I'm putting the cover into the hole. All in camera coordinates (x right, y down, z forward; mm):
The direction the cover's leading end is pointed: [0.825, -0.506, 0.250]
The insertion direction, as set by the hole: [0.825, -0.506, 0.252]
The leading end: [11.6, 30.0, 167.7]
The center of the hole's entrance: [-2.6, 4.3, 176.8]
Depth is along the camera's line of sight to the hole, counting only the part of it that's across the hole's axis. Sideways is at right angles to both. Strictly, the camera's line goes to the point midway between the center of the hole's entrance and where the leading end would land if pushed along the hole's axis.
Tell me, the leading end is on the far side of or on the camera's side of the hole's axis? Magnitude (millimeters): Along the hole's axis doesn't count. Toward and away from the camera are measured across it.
5 mm to the camera's side
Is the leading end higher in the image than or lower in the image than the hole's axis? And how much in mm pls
30 mm lower
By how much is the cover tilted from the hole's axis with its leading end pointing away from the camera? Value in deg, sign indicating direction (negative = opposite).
0
